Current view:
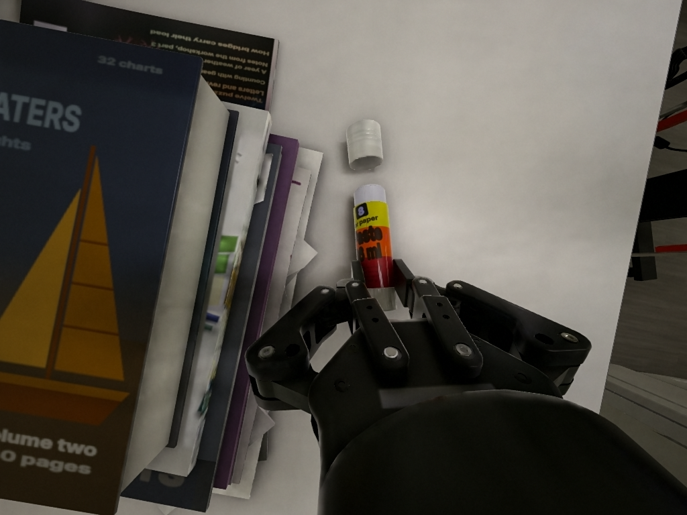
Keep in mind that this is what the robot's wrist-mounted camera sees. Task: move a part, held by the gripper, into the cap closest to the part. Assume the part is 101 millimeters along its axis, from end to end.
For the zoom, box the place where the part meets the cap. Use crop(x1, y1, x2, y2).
crop(260, 130, 430, 300)
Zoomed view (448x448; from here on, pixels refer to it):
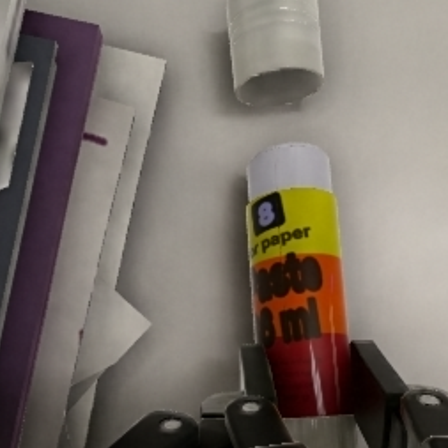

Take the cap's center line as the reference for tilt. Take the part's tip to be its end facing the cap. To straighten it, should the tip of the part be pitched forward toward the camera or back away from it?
The tip should be pitched forward toward the camera.

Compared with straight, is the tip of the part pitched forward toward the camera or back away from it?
The tip is pitched back away from the camera.

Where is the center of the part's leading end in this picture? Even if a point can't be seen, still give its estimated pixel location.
(287, 159)

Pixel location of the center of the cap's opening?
(279, 88)

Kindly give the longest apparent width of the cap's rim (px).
84 px

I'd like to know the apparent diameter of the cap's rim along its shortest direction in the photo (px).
35 px

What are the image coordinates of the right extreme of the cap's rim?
(321, 81)

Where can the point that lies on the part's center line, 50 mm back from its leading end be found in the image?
(298, 308)

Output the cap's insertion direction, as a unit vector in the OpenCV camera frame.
[-0.10, -1.00, -0.01]

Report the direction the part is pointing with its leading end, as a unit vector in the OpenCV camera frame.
[-0.06, -0.99, 0.13]

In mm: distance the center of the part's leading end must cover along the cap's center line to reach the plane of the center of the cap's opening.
22.6 mm

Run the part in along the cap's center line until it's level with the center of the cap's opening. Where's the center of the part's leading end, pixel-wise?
(280, 90)
